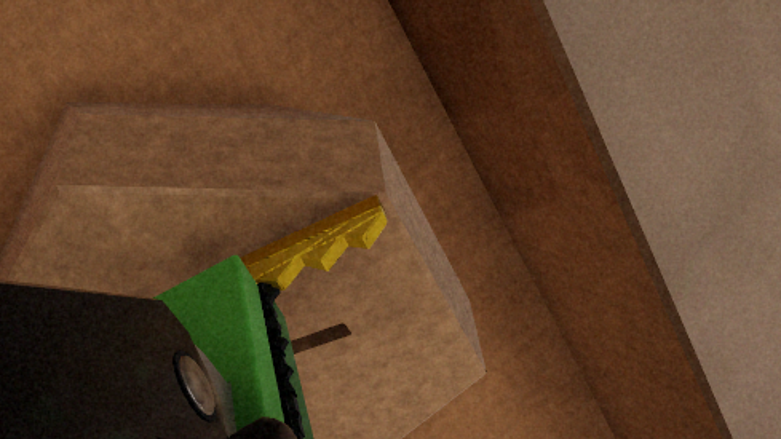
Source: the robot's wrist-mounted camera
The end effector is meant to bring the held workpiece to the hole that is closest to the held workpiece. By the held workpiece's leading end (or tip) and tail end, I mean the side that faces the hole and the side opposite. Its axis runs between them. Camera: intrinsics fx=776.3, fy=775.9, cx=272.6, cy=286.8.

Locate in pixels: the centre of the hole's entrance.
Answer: (226,370)
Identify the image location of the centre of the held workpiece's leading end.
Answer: (234,268)
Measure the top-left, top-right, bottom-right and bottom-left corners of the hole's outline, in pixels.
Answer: (112,403), (343,322), (352,334), (123,412)
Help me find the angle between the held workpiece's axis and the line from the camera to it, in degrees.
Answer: 33°
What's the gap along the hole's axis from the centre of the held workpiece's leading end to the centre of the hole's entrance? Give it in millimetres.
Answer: 4.4 mm
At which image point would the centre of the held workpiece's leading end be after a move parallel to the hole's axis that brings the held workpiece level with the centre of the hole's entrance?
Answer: (235,249)
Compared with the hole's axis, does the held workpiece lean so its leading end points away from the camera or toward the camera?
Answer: Away
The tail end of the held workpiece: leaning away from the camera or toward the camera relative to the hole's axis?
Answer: Toward
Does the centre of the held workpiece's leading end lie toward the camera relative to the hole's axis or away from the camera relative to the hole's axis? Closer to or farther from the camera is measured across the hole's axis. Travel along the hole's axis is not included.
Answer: Toward
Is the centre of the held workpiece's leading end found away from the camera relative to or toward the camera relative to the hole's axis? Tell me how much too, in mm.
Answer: Toward, 31.2 mm
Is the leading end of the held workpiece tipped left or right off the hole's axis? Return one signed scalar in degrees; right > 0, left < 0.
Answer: -1
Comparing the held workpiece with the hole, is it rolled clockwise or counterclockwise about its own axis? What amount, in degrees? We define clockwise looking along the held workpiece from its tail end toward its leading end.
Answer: Clockwise, 1°
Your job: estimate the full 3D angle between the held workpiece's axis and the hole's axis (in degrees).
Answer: 11°
